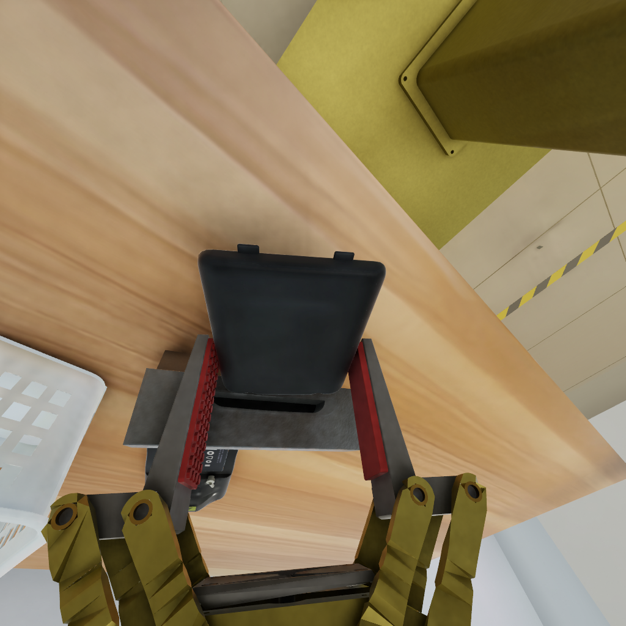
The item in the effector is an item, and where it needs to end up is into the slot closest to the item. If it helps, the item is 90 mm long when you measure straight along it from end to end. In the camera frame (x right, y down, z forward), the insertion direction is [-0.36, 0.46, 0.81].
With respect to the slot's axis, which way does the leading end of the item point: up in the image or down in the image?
Down
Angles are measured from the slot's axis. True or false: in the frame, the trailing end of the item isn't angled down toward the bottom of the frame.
True
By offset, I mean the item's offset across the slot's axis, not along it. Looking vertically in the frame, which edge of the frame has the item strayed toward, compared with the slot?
The top edge
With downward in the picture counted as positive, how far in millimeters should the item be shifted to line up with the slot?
+5.4 mm
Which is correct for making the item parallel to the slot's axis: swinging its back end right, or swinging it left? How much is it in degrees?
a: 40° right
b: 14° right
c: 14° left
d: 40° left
b
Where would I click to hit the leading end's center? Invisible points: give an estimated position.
[284, 390]
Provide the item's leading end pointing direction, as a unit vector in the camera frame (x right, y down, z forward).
[-0.12, 0.70, 0.71]
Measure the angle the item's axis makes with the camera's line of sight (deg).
29°
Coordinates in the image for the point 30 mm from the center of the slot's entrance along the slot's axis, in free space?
[286, 391]
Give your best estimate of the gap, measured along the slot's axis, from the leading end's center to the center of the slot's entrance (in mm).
9.6 mm
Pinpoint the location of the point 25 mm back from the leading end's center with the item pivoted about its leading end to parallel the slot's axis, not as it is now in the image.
[298, 379]
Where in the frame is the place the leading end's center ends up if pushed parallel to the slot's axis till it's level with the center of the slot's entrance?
[279, 394]
